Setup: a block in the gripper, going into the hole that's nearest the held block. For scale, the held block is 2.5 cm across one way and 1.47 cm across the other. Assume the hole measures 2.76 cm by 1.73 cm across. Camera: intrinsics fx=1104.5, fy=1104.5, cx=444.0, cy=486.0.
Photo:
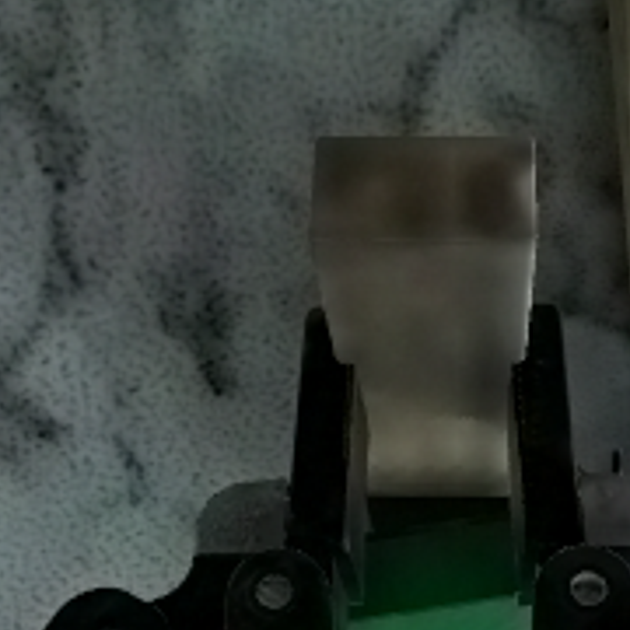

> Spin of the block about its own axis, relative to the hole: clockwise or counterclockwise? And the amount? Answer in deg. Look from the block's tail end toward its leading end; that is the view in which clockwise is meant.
8° clockwise
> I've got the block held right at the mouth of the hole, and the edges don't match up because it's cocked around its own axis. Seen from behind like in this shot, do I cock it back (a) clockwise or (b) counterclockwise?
b
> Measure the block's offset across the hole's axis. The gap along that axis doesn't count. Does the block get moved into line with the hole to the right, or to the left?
left
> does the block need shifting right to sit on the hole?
no
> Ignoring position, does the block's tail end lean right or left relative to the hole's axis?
Right
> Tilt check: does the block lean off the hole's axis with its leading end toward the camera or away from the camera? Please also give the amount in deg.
9° away
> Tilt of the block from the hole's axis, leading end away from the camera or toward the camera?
Away
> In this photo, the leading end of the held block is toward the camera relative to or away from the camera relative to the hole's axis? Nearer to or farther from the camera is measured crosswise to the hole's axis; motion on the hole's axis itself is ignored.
Away
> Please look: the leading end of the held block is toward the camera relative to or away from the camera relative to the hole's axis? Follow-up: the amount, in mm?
2.6 mm away
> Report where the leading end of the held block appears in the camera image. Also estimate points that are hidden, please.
(439, 458)
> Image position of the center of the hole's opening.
(430, 479)
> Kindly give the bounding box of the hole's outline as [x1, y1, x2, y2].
[347, 425, 516, 535]
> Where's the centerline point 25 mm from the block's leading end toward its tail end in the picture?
(435, 393)
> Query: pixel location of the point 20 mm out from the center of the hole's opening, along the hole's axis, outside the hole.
(417, 415)
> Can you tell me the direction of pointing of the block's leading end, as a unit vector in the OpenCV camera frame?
[0.02, 0.38, 0.93]
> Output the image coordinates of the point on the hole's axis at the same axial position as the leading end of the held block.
(429, 473)
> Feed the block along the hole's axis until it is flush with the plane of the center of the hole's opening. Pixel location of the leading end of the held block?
(440, 464)
